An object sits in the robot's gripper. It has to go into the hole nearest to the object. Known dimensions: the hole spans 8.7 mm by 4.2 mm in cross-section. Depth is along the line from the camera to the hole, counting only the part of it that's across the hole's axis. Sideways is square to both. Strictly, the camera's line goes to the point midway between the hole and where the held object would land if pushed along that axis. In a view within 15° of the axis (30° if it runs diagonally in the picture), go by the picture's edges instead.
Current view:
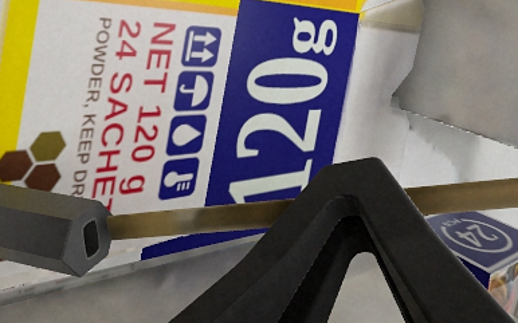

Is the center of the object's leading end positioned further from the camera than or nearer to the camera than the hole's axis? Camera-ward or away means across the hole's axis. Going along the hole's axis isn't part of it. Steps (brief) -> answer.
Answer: Leading end at (111, 228), hole at (91, 238)
Gap along the axis ≈ 2.3 mm
Pushed straight in, it lands at (103, 226)
Its miss has a component of 7.8 px further from the camera
Scale that way ≈ 2.7 px/mm
Offset = 7.8 / 2.7 = 2.9 mm
=> Further
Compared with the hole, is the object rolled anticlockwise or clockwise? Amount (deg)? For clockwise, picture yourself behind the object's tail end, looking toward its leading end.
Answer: Clockwise, 1°
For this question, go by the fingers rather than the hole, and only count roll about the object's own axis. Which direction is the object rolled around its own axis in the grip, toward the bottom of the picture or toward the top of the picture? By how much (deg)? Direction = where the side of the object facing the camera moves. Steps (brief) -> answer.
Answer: Across its leading end, its midline runs from (107, 216) to (114, 239)
Square in the fingers, that would run from (105, 218) to (116, 237)
So it's rolled about 16° toward the top of the picture
=> Up, 16°
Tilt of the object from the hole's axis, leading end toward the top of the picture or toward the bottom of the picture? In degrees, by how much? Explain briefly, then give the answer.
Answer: Leading end at (111, 228)
50 mm back along its center line: (296, 211)
If it were straight, that would be at (292, 263)
The difference has a component of 51.1 px toward the top of the picture
At about 4.76 px/mm, that's 51.1 / 4.76 = 10.7 mm
Its tail end leans asin(10.7 / 50) = 12° that way, so its leading end points toward the bottom of the picture
=> Down, 12°
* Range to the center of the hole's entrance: 16.2 cm
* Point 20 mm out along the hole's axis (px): (159, 252)
